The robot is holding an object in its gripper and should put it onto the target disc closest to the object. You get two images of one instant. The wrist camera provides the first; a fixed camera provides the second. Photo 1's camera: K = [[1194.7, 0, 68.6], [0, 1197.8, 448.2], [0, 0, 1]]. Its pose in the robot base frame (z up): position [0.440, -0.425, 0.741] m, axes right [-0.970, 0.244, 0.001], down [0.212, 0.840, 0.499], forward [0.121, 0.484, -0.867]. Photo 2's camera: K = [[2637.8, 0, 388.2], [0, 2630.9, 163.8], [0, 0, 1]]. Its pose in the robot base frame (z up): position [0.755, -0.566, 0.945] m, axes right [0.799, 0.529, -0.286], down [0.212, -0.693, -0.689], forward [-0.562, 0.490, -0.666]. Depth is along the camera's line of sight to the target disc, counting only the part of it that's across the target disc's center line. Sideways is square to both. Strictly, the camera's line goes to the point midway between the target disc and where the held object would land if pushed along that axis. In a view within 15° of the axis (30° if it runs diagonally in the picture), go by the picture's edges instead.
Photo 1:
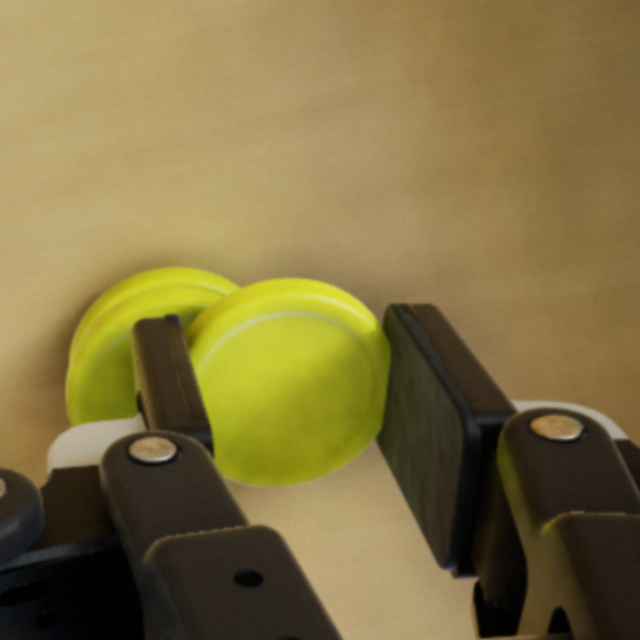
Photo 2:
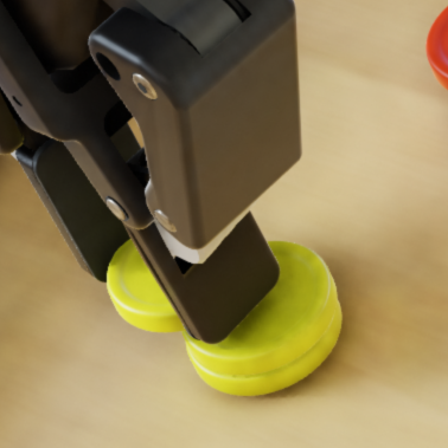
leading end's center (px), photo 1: (277, 376)
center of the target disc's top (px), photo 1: (174, 400)
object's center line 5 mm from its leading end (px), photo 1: (283, 394)
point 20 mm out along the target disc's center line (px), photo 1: (186, 471)
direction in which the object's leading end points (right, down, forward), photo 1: [-0.02, -0.55, 0.84]
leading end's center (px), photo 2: (189, 277)
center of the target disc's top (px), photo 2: (253, 297)
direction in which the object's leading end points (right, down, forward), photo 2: [0.26, 0.73, 0.63]
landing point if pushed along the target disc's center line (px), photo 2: (192, 283)
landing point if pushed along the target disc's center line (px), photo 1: (275, 371)

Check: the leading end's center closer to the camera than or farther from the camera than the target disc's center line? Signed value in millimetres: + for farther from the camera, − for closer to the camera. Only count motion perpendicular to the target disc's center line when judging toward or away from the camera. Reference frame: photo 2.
11.8

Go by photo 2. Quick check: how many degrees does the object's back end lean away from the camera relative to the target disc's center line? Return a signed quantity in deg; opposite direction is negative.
2.3

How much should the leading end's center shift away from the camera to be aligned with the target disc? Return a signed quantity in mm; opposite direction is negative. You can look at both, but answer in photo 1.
0.6

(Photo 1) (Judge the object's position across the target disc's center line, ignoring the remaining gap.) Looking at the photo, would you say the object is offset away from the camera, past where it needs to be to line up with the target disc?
No
